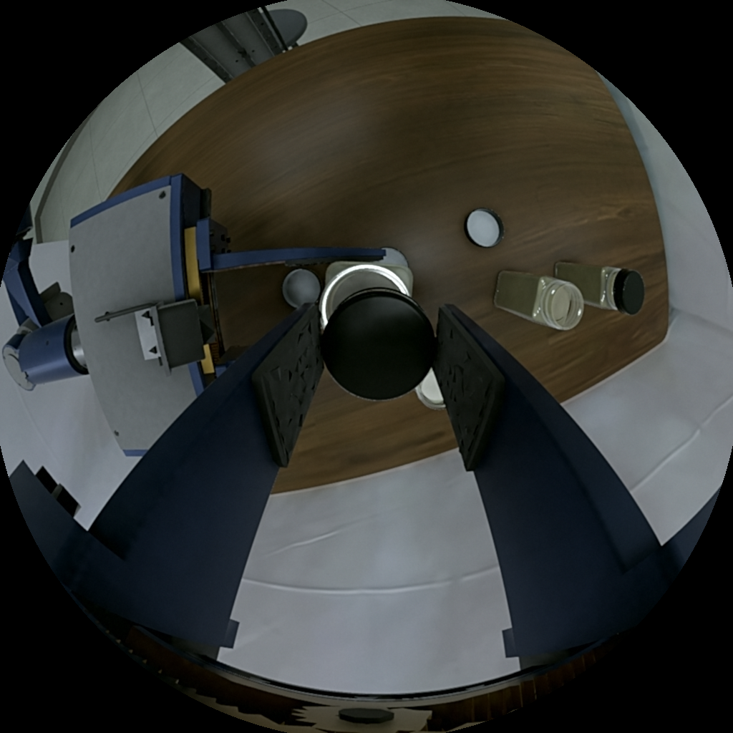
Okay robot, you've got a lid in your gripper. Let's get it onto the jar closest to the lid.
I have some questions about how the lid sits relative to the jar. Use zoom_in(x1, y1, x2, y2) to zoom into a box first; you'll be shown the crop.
zoom_in(270, 240, 500, 470)
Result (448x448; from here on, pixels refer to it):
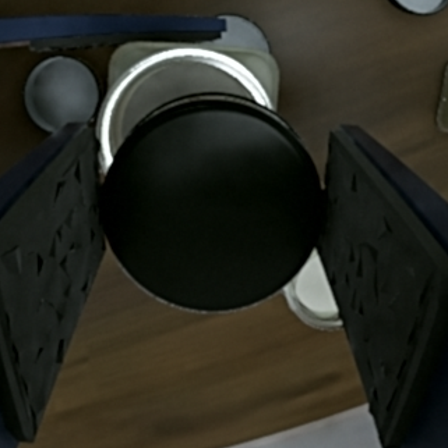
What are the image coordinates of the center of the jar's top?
[185, 141]
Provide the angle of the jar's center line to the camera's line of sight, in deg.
10.0°
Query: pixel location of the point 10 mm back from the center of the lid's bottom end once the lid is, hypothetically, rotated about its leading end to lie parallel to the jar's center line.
[212, 210]
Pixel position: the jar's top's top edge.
[185, 51]
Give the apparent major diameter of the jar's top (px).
178 px
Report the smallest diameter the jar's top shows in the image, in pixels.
172 px
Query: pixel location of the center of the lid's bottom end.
[212, 195]
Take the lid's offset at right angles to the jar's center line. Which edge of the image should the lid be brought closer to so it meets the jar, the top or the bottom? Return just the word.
top
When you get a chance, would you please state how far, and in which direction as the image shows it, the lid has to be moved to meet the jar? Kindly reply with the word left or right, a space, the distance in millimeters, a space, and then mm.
left 5.5 mm
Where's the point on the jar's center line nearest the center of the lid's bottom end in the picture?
[184, 144]
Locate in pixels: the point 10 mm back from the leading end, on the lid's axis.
[212, 210]
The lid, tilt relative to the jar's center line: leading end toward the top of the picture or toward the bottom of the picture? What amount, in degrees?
down, 0.9°
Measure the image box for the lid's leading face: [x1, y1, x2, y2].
[110, 91, 316, 290]
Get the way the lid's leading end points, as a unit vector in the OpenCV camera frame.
[0.06, -0.35, 0.94]
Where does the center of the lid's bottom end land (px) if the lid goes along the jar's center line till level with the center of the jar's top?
[212, 192]
